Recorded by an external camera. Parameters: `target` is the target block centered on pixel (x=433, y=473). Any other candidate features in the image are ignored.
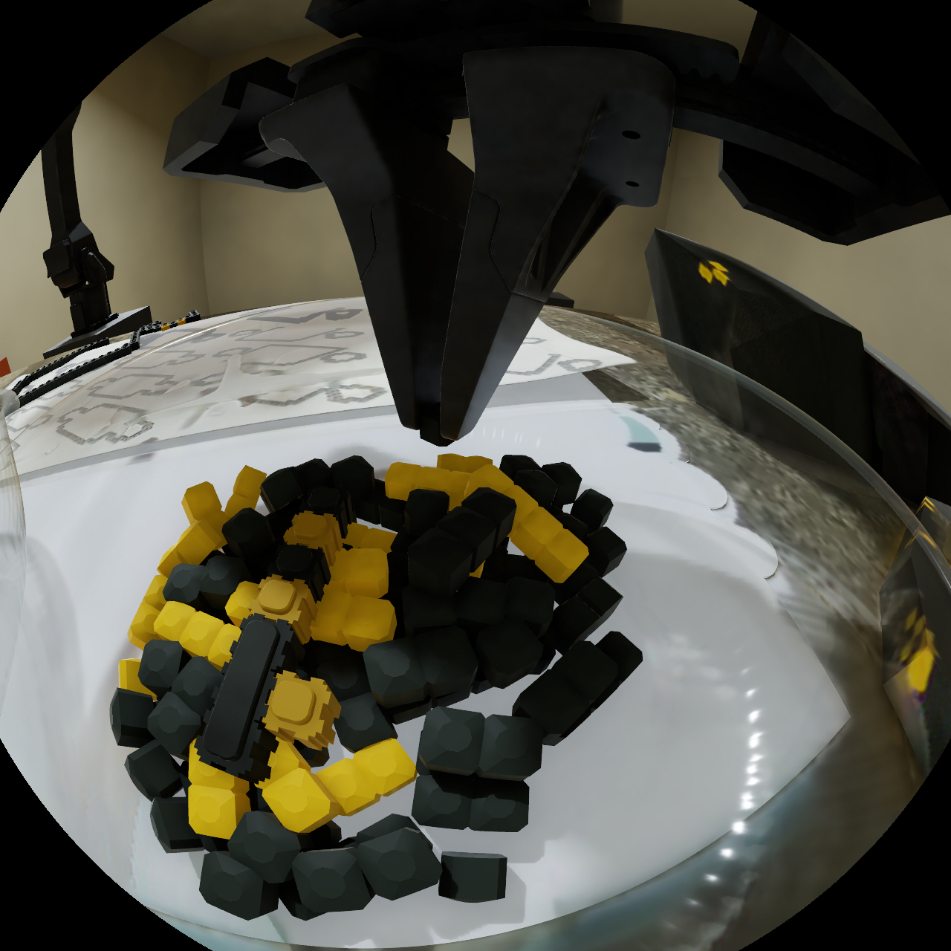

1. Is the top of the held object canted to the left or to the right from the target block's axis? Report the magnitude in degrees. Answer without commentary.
Left, 3°
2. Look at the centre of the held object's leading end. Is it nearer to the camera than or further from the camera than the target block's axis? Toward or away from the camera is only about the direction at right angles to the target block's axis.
Further
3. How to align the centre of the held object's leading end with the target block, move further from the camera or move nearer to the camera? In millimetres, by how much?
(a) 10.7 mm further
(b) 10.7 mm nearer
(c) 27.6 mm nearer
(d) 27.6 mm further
b
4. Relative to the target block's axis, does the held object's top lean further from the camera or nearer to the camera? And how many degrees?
0°
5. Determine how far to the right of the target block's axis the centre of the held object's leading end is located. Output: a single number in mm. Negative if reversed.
+1.5
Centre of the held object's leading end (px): [441, 435]
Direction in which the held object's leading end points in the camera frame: [-0.04, 0.79, 0.61]
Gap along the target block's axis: 3.5 mm
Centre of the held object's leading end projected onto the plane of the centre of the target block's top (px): [440, 447]
